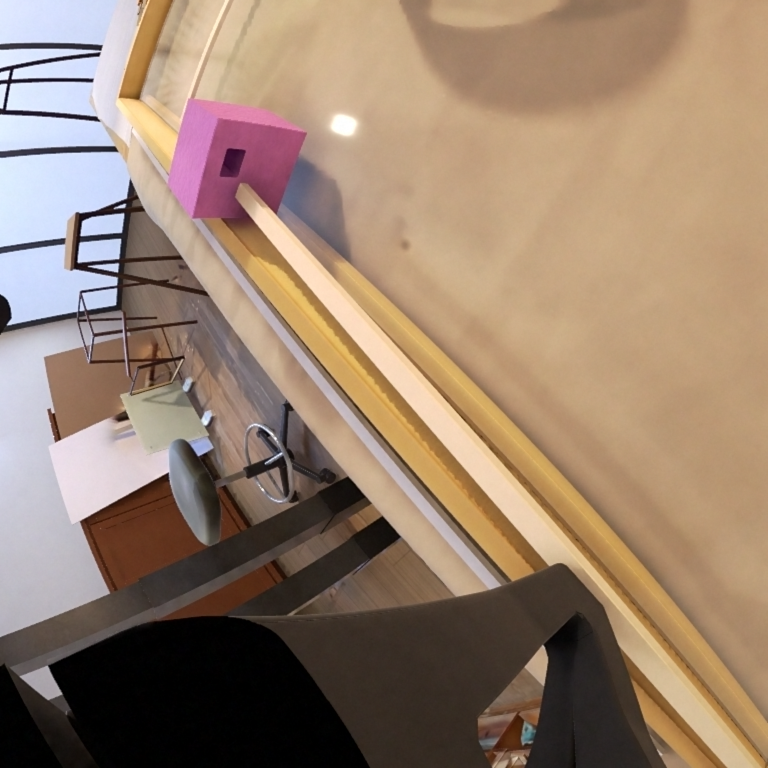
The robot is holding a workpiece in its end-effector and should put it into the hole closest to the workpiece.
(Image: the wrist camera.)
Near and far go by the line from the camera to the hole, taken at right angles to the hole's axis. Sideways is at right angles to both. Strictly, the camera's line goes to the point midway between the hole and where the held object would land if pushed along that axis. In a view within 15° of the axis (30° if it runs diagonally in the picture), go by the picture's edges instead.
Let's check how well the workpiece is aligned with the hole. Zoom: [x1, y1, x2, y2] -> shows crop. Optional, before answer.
[190, 120, 300, 230]
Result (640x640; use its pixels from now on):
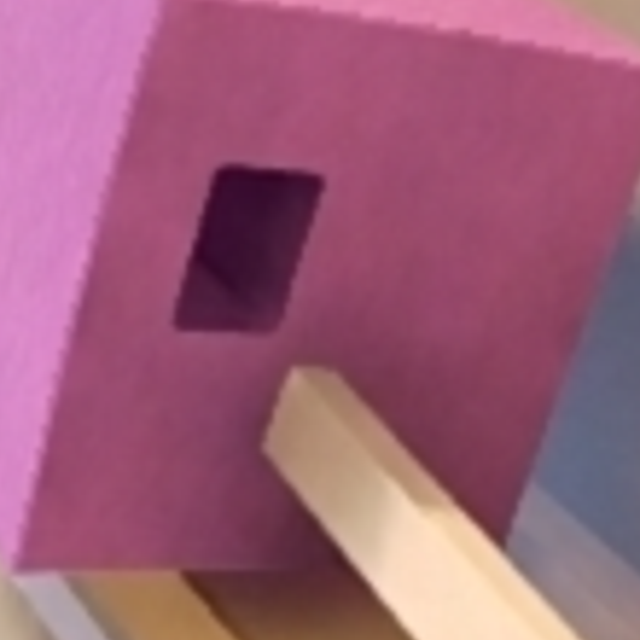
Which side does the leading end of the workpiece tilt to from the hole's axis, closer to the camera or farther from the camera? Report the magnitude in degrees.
Farther, 3 degrees
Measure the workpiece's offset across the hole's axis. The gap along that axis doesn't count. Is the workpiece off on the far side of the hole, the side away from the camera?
Yes
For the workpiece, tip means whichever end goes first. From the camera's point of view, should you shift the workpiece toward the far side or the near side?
The near side
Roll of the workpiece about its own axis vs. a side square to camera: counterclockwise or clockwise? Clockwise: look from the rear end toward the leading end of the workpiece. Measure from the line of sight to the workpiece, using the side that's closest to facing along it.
Counterclockwise
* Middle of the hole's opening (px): [247, 251]
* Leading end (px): [298, 410]
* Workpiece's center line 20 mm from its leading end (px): [429, 546]
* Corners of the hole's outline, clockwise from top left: [216, 162], [328, 173], [277, 336], [168, 330]
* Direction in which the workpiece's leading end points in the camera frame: [-0.60, -0.70, 0.39]
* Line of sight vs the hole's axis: 32 degrees
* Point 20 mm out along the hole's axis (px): [389, 378]
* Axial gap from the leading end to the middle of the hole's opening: 1.9 mm
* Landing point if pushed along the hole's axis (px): [286, 398]
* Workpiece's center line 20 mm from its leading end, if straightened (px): [442, 552]
